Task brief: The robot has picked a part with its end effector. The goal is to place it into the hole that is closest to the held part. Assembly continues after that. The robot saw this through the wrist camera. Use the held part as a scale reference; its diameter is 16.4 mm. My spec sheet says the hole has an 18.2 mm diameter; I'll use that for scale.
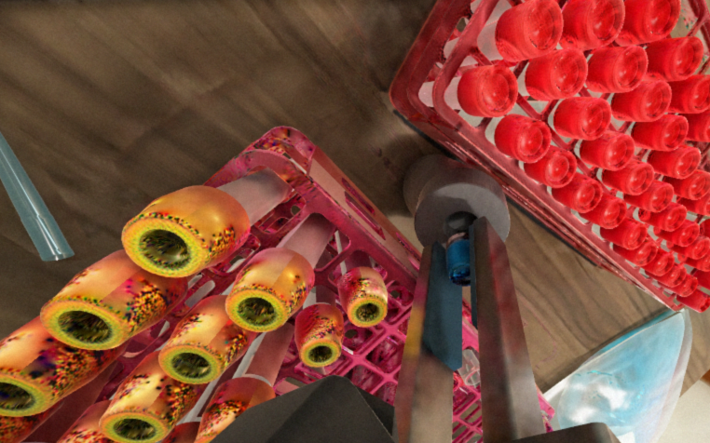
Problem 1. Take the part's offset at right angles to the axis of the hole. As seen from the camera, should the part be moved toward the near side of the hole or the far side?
near
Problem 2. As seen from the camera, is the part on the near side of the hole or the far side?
far
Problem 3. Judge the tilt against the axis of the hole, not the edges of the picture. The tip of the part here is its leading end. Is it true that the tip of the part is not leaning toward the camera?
No
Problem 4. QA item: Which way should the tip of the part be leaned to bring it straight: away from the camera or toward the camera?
The tip should be leaned 3° away from the camera.
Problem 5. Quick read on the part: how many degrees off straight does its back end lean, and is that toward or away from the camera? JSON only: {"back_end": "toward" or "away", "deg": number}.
{"back_end": "away", "deg": 3}
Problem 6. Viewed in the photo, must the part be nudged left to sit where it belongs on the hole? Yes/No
Yes
